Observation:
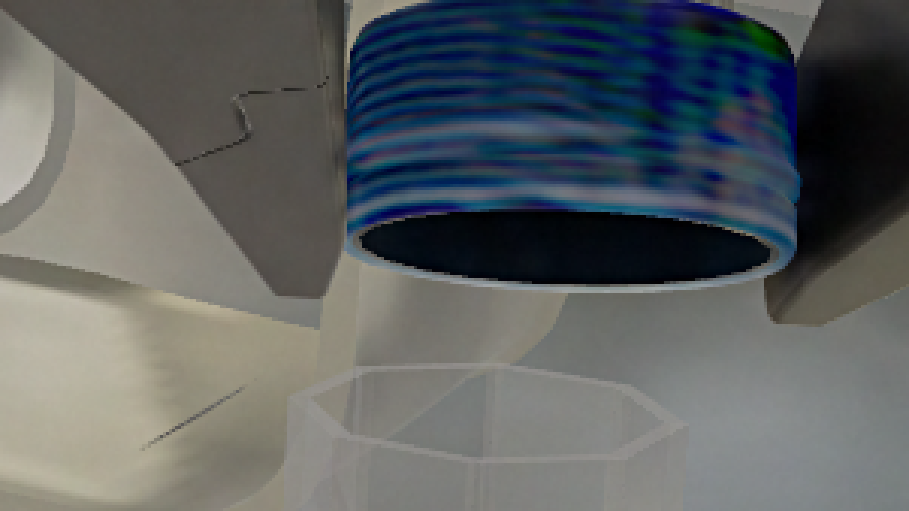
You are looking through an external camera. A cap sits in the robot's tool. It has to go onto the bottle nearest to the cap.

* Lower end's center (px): [564, 253]
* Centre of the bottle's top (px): [486, 410]
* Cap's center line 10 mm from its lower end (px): [569, 115]
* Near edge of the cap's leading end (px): [566, 208]
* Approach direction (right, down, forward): [-0.03, 0.97, 0.26]
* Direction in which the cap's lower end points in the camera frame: [-0.06, 0.99, -0.14]
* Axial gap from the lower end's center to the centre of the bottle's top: 9.4 mm
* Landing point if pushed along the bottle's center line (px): [555, 381]
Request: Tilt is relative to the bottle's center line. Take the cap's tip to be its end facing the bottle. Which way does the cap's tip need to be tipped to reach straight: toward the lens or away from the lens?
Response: Away from the lens, by 23°.
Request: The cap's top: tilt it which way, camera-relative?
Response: Toward the camera.
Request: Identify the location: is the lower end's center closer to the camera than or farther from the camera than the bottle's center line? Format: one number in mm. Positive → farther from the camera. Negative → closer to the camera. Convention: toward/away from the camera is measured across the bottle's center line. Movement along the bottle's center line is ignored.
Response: 9.4
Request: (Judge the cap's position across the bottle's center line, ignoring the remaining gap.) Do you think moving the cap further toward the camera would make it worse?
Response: No
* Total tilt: 23°
